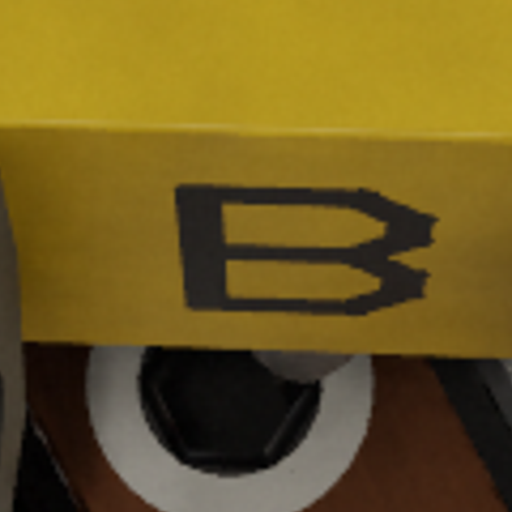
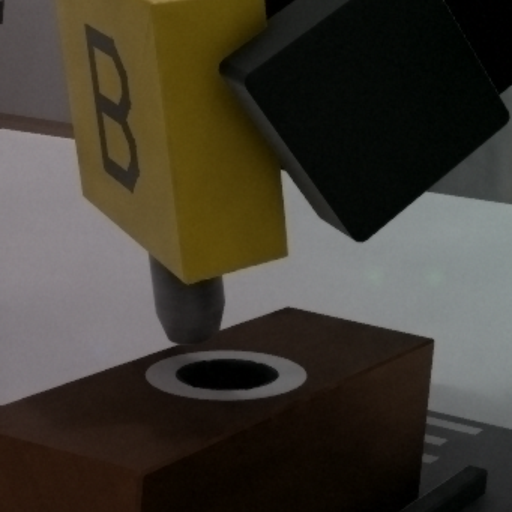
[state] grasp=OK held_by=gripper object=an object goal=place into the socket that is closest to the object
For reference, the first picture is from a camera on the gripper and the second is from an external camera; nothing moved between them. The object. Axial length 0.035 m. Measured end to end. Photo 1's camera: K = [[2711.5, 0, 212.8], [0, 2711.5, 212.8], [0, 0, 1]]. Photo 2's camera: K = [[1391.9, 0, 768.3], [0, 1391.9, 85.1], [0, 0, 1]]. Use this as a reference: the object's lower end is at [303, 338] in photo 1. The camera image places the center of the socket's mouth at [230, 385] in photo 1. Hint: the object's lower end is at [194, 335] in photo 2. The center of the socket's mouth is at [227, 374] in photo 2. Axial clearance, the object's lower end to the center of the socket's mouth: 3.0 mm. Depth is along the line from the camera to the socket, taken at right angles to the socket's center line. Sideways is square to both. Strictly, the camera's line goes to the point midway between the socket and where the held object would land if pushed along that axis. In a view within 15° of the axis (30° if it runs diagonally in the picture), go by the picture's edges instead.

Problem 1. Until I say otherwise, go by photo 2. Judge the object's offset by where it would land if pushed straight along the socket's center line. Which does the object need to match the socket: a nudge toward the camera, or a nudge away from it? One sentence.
It needs a nudge toward the camera.
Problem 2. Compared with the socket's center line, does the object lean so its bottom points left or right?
right
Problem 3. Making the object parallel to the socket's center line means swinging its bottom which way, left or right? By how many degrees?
left, 9.9°
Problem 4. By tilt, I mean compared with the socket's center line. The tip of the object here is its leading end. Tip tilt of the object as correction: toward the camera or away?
As correction, the tip should be tilted 8.6° toward the camera.
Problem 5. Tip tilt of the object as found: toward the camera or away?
As found, the tip is tilted 8.6° away from the camera.
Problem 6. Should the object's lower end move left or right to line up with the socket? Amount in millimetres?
right, 3.2 mm
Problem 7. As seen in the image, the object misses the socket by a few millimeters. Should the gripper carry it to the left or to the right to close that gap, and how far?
To the right, 3.2 mm
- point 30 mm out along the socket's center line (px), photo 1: [263, 307]
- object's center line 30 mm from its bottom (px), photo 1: [309, 76]
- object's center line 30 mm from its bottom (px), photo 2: [157, 23]
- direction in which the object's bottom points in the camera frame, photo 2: [-0.01, 0.96, 0.29]
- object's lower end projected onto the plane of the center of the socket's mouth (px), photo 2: [191, 366]
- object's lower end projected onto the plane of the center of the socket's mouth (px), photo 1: [299, 345]
